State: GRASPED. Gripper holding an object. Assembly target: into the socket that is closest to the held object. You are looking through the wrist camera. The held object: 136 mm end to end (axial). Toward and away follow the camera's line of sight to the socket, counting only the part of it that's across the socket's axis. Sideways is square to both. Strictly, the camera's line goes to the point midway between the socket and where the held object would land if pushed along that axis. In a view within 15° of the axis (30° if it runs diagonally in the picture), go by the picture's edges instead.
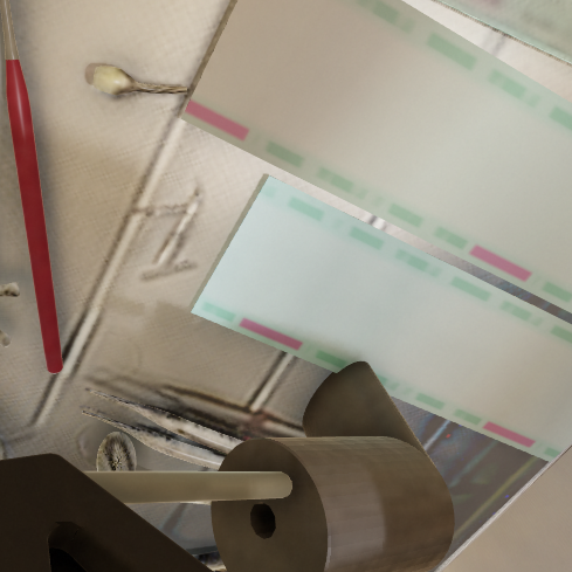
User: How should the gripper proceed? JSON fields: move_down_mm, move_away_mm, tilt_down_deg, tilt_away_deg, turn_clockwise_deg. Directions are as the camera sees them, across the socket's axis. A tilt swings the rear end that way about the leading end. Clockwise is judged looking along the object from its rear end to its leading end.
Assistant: {"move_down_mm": 6.8, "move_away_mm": 10.1, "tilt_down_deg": 3, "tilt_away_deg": -2, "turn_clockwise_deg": 0}
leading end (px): [284, 484]
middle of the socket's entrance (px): [262, 520]
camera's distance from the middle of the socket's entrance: 13.6 cm
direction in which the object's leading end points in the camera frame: [0.84, 0.17, 0.52]
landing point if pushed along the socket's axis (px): [290, 484]
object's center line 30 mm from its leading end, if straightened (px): [174, 493]
